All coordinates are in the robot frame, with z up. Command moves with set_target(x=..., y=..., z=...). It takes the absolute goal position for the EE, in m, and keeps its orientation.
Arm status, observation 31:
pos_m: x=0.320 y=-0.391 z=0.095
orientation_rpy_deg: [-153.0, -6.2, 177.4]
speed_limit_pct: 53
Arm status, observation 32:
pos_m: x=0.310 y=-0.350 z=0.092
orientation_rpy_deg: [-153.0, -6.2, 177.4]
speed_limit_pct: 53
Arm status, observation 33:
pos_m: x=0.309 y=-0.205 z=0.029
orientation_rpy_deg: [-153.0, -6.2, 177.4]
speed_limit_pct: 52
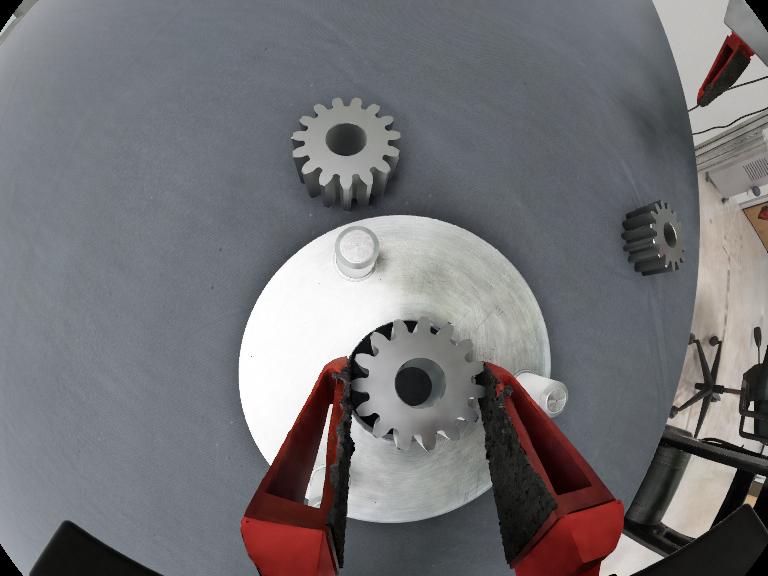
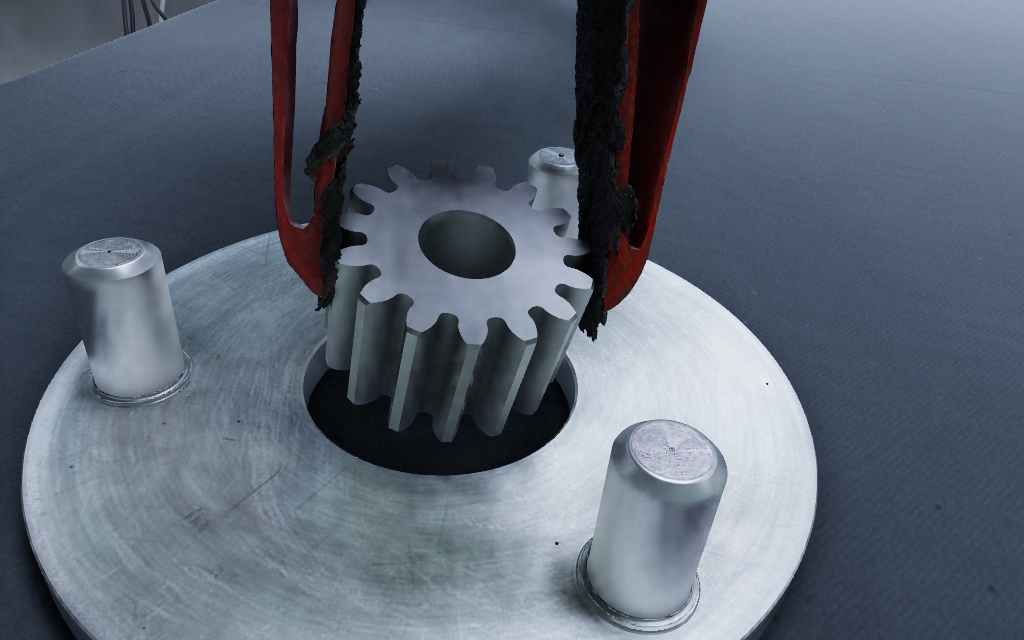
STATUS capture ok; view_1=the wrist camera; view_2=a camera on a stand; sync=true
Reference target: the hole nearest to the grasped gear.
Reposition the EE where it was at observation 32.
set_target(x=0.310, y=-0.350, z=0.092)
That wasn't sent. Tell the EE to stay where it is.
set_target(x=0.309, y=-0.205, z=0.029)
